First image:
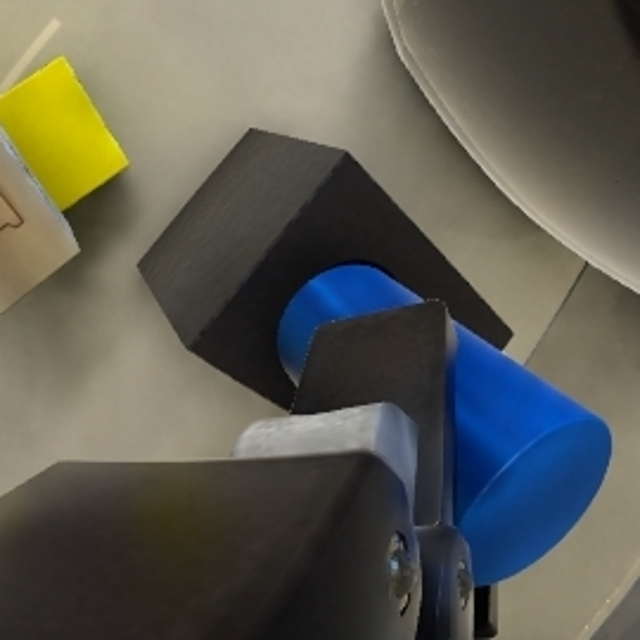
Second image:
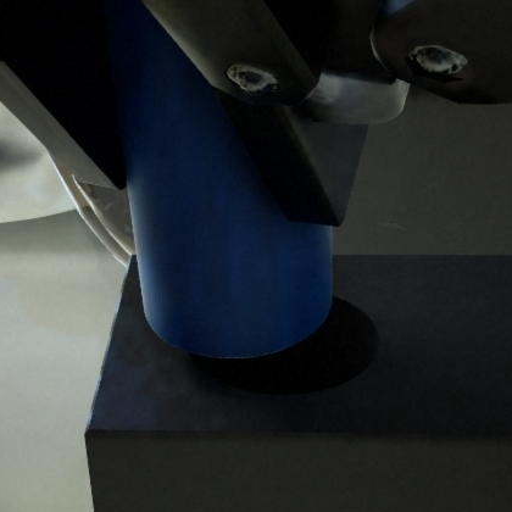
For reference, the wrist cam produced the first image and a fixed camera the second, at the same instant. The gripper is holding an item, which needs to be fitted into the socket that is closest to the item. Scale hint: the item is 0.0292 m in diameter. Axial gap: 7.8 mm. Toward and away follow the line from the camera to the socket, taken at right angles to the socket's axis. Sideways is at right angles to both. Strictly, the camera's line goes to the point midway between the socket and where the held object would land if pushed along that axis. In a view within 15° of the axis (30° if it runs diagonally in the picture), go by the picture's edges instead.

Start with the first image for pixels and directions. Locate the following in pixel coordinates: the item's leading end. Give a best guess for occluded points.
(342, 329)
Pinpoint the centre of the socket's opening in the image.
(348, 324)
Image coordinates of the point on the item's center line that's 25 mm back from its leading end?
(405, 389)
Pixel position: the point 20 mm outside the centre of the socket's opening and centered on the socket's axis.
(399, 361)
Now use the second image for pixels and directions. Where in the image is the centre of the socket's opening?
(282, 337)
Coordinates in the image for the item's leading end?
(237, 301)
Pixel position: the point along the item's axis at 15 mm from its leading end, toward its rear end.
(232, 217)
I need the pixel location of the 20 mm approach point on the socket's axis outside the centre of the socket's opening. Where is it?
(282, 225)
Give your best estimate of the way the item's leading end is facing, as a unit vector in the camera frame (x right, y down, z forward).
[0.07, 0.78, 0.62]
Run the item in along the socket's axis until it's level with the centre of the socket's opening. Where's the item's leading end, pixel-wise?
(238, 343)
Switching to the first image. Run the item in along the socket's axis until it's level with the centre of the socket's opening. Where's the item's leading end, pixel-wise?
(324, 315)
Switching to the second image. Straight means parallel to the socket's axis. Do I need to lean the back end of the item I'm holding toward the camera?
No.
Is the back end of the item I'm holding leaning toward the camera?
Yes.
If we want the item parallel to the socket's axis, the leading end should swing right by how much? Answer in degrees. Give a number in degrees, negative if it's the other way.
-2
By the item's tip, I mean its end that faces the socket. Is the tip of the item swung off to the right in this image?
Yes.
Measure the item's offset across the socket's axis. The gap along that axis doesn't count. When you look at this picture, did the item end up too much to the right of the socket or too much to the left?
left
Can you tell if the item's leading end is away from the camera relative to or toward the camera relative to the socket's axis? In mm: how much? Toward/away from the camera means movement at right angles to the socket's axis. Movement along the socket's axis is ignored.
toward, 1.7 mm
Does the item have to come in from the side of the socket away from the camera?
No
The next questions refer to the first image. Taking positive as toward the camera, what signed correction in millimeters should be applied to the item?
-7.0 mm
